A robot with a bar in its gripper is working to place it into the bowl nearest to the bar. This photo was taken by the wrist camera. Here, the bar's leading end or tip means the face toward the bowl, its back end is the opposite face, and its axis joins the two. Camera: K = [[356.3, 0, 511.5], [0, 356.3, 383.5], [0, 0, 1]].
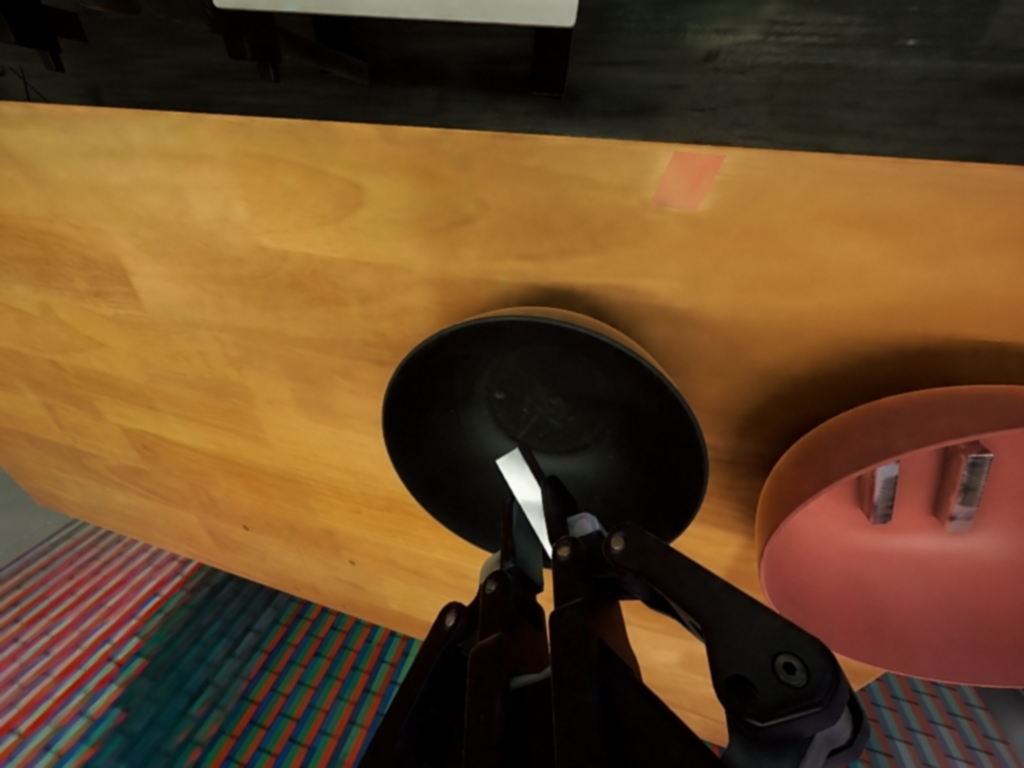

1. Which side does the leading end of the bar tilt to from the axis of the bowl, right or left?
Right

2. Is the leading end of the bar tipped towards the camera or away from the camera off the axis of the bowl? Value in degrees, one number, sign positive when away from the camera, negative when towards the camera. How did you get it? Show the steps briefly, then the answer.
If it were straight, the bar would be seen about 50° from end-on
It's seen about 19° from end-on
Its back end leans 50 - 19 = 31° towards the camera, so its leading end points away from the camera
Answer: 31
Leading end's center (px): (544, 499)
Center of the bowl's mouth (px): (527, 470)
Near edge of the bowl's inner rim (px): (563, 326)
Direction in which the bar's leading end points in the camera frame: [0.24, 0.01, 0.97]
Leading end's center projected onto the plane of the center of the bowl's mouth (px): (549, 478)
